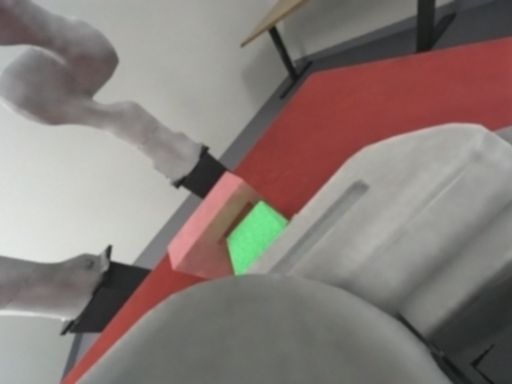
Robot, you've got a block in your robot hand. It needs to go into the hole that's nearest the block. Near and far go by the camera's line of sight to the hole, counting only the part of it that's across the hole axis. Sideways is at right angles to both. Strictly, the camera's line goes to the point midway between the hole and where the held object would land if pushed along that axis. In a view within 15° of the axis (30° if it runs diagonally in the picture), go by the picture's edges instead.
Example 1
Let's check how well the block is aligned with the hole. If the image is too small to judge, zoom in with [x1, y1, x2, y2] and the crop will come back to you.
[180, 180, 290, 290]
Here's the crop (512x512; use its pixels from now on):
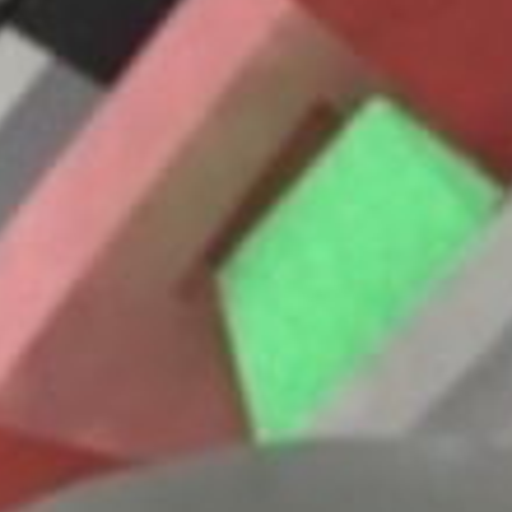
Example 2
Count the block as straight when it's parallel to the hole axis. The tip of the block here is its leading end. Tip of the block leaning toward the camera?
No
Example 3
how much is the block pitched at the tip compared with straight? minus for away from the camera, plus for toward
-8.7°
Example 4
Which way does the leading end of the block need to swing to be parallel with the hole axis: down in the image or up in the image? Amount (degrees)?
down, 12.7°
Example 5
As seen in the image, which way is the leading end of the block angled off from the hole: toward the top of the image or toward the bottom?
top
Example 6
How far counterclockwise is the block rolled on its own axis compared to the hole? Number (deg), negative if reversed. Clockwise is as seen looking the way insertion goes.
+1.9
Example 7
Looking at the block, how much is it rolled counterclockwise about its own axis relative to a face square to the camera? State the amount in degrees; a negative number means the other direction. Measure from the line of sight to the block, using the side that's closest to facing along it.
+21.1
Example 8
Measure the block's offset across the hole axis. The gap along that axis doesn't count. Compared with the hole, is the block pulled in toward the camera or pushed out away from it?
Pushed out
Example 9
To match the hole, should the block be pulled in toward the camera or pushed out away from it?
Pulled in
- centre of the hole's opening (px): [323, 237]
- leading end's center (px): [376, 238]
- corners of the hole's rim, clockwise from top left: [322, 90], [448, 190], [324, 362], [168, 295]
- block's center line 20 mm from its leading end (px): [406, 290]
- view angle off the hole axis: 45.6°
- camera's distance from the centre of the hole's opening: 20.1 cm
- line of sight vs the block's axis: 41.0°
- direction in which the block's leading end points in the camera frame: [-0.31, -0.38, 0.87]
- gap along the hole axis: 10.8 mm
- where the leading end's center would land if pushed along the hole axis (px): [352, 217]
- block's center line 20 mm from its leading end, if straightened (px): [427, 282]
